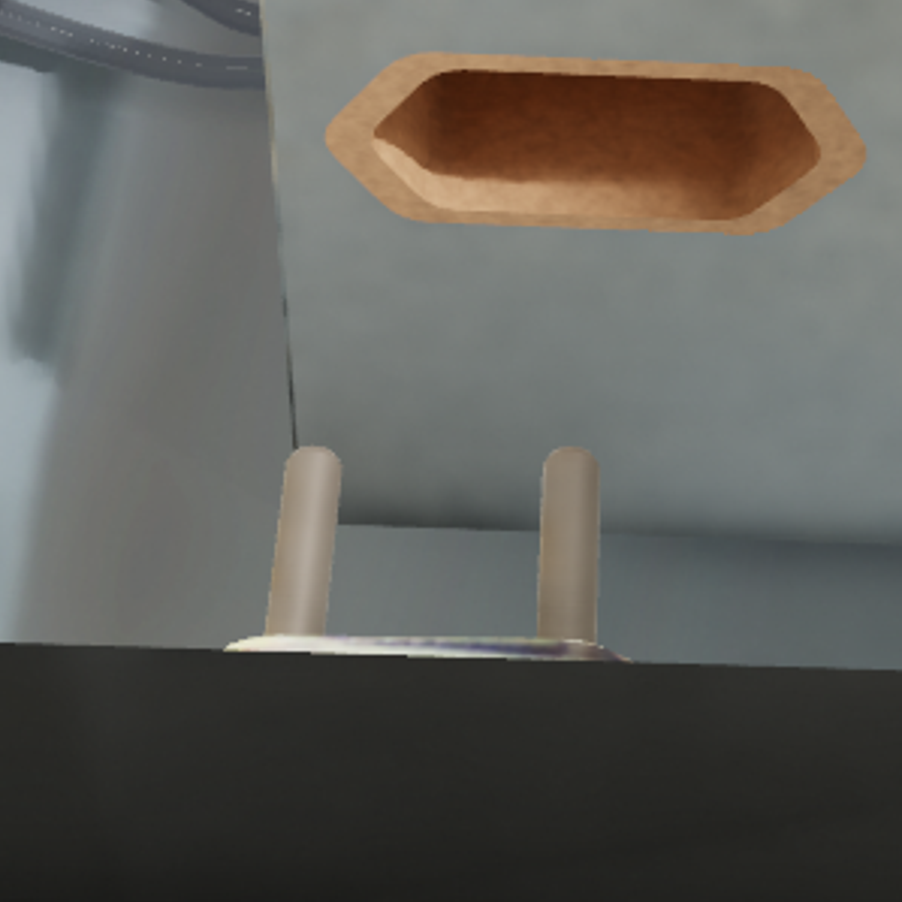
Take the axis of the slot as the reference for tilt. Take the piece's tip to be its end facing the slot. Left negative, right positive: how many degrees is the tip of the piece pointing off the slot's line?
2°

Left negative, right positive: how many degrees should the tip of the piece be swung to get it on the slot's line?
-2°

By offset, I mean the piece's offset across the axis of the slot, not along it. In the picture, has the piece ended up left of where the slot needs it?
Yes

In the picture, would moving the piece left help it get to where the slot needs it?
No

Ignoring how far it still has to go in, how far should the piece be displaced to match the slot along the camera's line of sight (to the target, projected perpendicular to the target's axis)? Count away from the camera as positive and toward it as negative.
+0.7 mm
